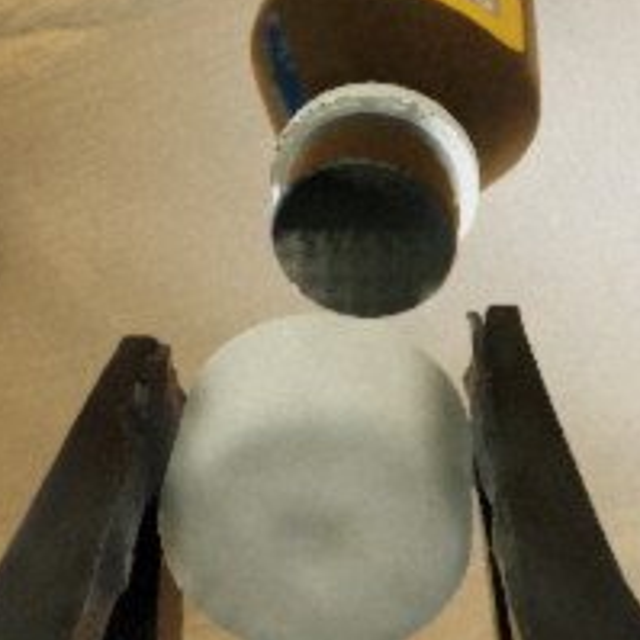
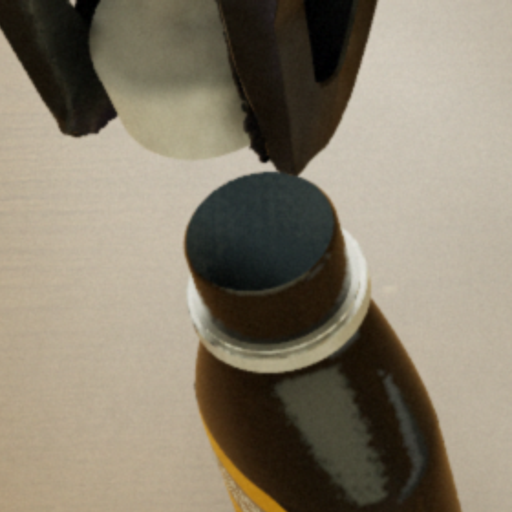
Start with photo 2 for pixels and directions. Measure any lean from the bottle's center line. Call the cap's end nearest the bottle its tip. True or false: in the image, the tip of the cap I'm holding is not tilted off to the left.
True
